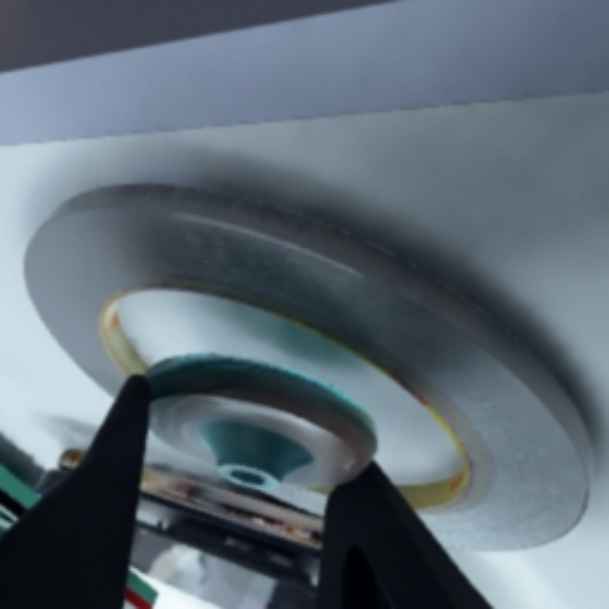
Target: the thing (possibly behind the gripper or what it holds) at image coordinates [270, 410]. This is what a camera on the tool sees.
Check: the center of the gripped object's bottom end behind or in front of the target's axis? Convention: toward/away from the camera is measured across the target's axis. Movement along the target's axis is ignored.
in front

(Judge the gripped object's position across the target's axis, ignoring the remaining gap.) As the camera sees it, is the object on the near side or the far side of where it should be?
the near side

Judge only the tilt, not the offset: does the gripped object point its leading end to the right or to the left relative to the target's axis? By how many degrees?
left, 11°

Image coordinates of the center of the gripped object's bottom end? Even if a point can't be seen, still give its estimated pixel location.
(260, 400)

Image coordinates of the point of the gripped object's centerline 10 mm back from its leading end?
(247, 455)

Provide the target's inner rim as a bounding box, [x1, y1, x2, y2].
[103, 290, 463, 508]

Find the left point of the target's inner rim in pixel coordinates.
(102, 327)

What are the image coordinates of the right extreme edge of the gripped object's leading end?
(369, 431)

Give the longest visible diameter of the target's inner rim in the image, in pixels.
397 px

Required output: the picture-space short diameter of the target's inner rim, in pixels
147 px

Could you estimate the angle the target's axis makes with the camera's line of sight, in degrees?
69°

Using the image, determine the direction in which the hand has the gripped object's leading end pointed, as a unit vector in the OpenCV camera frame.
[0.23, -0.75, 0.62]

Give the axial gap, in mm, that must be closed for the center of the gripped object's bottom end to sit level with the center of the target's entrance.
6 mm

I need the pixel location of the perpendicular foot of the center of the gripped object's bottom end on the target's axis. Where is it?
(259, 436)

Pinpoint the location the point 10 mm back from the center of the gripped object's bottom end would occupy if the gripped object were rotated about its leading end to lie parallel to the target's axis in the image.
(237, 451)

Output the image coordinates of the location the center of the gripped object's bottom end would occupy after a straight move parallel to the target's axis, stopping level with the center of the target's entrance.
(272, 372)

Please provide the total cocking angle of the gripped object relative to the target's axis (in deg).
11°
